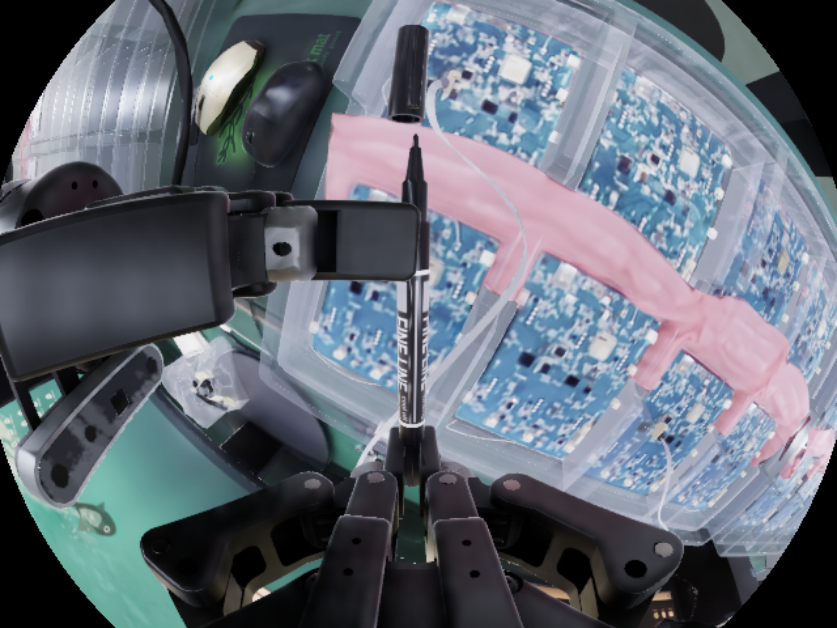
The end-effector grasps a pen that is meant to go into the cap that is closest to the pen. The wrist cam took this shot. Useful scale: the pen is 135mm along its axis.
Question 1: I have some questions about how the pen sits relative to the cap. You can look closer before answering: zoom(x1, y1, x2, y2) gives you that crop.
zoom(350, 90, 490, 230)
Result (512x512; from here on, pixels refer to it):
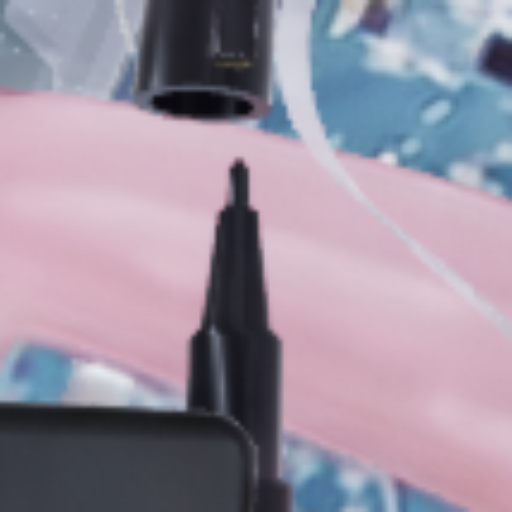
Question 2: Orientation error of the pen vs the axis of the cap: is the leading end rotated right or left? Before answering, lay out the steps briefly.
Leading end at [239, 159]
10 mm back along its center line: [236, 278]
If it were straight, that would be at [229, 278]
The difference has a component of 6.8 px right
At about 12.81 px/mm, that's 6.8 / 12.81 = 0.5 mm
Its back end leans asin(0.5 / 10) = 3° that way, so its leading end points left
=> Left
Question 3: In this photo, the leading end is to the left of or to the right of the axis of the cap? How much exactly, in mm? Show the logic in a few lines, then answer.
Leading end at [239, 159], cap at [202, 104]
Gap along the axis ≈ 4.5 mm
Pushed straight in, it lands at [243, 107]
Its miss has a component of 41.1 px right
Scale that way ≈ 12.77 px/mm
Offset = 41.1 / 12.77 = 3.2 mm
=> 3.2 mm right
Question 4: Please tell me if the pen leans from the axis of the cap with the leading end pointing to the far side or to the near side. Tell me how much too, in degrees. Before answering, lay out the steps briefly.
If it were straight, the pen would be seen about 76° from end-on
It's seen about 76° from end-on
Its back end leans 76 - 76 = 0°
=> 0 degrees
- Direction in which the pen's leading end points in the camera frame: [0.02, -0.94, -0.34]
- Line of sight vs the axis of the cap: 74 degrees
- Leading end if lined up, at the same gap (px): [197, 156]
